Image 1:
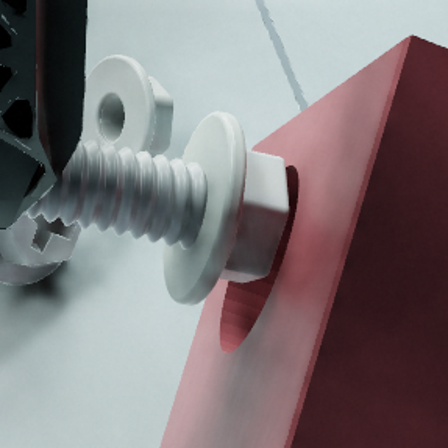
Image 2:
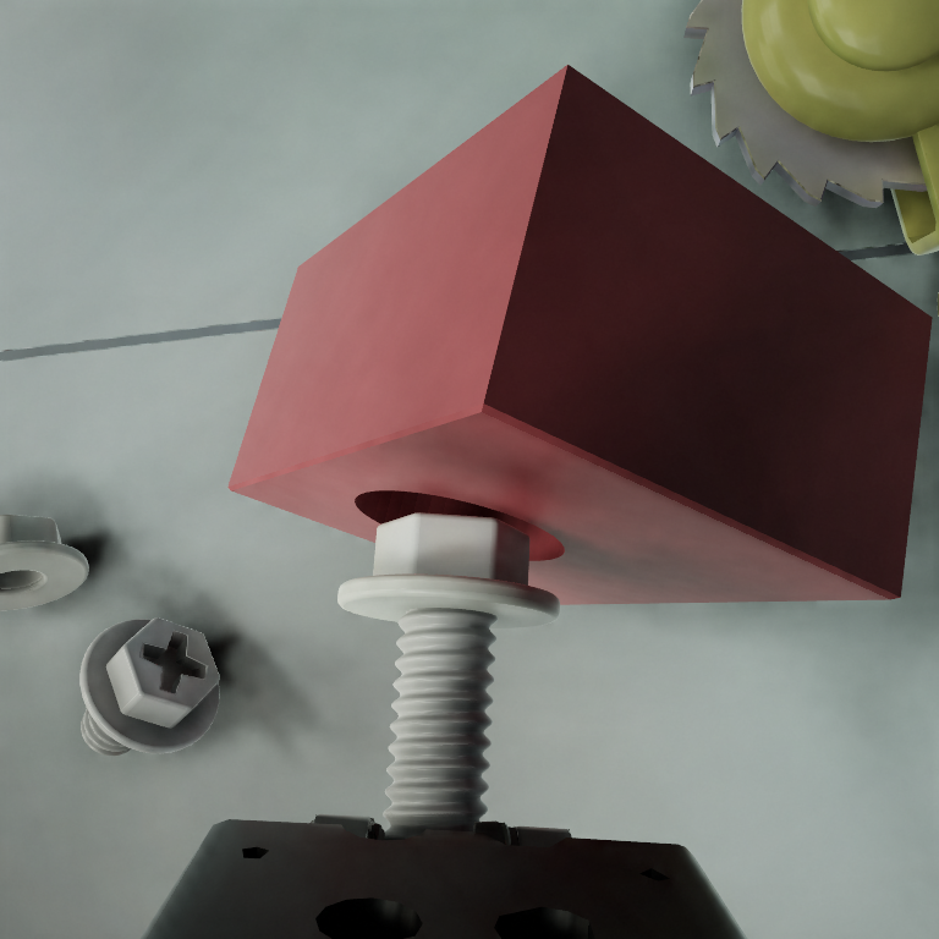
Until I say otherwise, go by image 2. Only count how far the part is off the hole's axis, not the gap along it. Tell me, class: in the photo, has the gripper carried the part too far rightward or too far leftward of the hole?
It has carried it too far leftward.
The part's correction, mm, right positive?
0.8 mm
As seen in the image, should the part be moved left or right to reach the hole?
Right
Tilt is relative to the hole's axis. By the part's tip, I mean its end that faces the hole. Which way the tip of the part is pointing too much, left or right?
It points too much to the left.
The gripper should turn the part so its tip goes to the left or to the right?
So the tip goes to the right.
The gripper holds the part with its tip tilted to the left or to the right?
The tip is tilted to the left.
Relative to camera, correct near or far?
Far
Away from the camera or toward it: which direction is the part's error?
Toward the camera.
